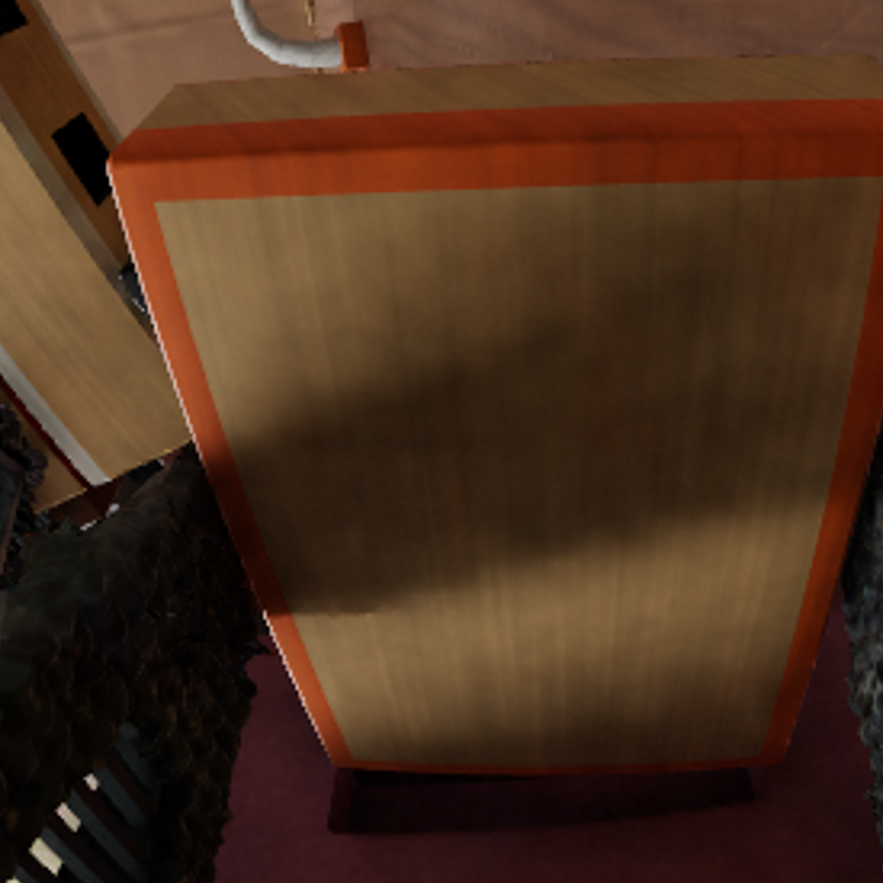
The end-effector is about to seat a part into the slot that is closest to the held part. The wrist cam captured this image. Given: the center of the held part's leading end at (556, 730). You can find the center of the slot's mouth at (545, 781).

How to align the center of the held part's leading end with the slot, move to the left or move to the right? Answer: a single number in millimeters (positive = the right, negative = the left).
-3

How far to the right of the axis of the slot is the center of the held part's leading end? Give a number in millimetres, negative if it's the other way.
3

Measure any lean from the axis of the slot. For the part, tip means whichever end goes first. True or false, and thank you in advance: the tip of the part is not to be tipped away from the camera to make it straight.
True

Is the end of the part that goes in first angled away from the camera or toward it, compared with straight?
away

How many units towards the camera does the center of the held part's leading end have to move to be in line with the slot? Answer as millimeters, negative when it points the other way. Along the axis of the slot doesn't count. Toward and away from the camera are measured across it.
0

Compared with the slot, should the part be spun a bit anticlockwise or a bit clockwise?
anticlockwise

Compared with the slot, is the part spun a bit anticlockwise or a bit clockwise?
clockwise

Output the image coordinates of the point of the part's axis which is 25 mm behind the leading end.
(549, 636)

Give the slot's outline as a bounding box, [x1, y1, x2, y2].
[325, 714, 771, 833]

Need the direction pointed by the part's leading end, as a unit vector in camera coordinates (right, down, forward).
[0.06, 0.87, 0.49]

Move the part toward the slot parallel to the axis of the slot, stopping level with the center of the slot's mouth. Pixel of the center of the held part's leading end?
(562, 781)
